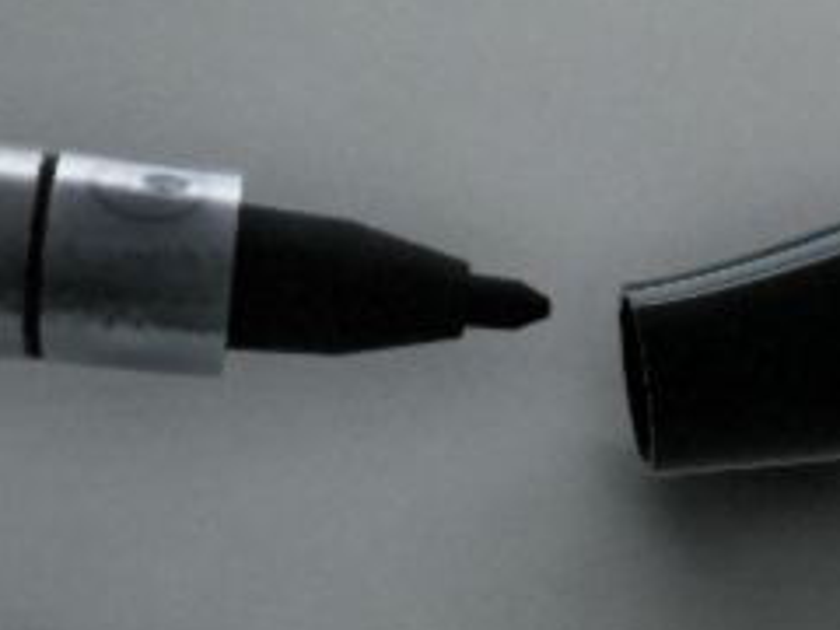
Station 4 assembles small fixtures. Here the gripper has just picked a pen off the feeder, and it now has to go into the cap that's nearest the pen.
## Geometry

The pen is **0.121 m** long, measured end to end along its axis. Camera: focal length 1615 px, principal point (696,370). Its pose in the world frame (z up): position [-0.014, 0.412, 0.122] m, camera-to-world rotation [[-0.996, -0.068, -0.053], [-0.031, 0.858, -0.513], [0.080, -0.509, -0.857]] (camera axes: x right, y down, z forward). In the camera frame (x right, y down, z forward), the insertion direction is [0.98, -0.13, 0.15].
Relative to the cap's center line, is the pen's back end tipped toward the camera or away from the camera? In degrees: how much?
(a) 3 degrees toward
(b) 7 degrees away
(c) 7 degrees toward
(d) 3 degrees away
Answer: c
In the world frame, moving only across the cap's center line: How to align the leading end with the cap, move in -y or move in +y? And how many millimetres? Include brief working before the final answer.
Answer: Move down in the image ≈ 6.4 mm, along [-0.20, 0.83, -0.52]
Move away from the camera ≈ 4.2 mm, along [0.10, -0.51, -0.86]
y: 6.4 × 0.83 + 4.2 × -0.51 = 3.2 mm
=> +y, 3.2 mm
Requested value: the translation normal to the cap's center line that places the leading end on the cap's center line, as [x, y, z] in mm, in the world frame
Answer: [-0.9, 3.3, -6.9]
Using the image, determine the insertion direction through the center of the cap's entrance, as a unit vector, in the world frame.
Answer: [-0.98, -0.22, 0.02]
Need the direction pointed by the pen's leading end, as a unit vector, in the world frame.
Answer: [-0.98, -0.09, -0.20]
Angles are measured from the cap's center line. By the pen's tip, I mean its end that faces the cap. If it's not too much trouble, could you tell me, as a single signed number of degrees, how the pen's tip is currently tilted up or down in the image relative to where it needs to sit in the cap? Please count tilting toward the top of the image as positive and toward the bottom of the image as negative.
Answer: -13°
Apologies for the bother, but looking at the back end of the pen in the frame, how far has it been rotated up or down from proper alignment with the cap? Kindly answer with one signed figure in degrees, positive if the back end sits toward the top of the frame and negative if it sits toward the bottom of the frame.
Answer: +13°
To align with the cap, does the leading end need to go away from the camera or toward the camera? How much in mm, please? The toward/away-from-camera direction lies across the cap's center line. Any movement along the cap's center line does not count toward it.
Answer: Can't tell exactly from this view: somewhere between 1.0 mm toward and 10.0 mm away. A closer look or another angle would help.
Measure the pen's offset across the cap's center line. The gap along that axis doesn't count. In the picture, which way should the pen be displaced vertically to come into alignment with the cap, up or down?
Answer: Down
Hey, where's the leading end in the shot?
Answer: (551,308)
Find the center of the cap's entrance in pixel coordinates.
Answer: (635,380)
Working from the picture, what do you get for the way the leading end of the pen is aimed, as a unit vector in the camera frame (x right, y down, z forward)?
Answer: [0.96, 0.09, 0.27]
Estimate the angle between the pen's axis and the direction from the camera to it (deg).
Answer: 80 degrees
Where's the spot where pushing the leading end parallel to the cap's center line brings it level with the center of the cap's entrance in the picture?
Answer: (631,298)
